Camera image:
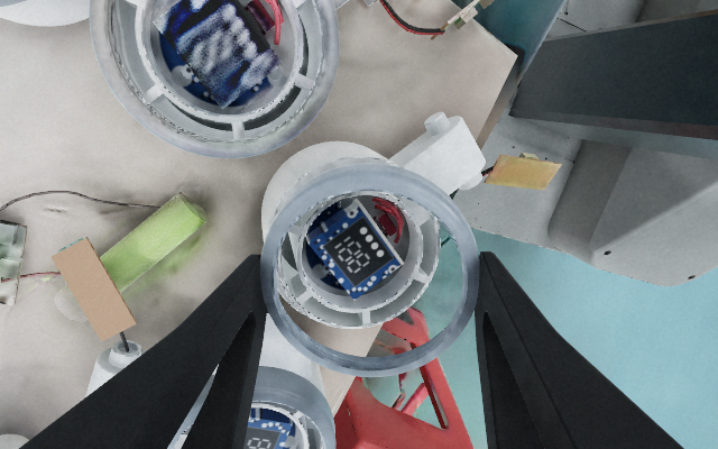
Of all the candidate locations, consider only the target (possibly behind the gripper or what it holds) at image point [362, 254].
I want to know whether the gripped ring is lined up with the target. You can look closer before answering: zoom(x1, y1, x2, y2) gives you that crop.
zoom(150, 70, 490, 410)
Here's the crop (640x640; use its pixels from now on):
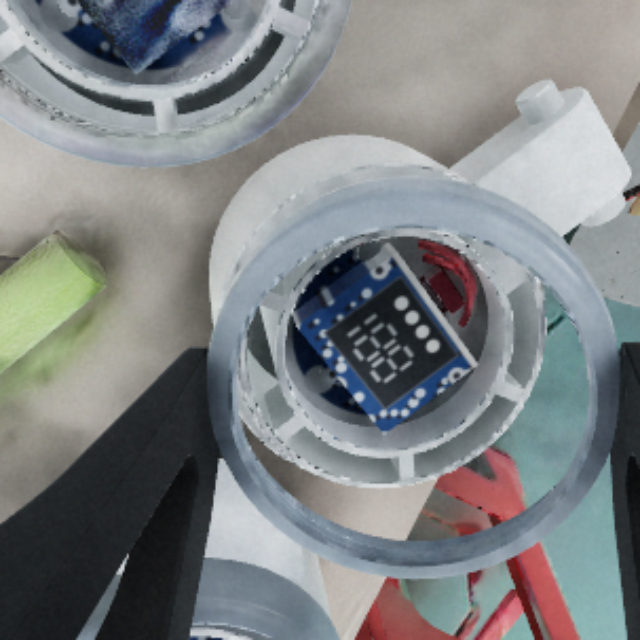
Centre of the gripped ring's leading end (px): (413,374)
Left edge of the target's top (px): (237,362)
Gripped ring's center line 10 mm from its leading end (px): (410,401)
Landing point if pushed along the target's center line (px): (396,349)
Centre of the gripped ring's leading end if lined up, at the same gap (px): (415,374)
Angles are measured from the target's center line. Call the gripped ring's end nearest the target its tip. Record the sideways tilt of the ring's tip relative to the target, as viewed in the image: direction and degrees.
Right, 16.3°
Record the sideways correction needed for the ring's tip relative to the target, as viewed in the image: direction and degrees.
Left, 16.3°
